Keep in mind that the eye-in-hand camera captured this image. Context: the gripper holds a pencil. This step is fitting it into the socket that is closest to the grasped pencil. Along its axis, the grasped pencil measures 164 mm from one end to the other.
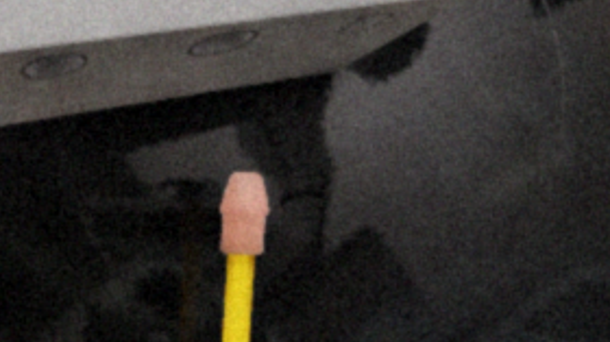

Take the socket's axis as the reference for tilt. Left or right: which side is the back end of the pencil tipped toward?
Left
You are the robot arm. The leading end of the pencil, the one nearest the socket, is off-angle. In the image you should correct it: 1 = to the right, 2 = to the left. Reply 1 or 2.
2
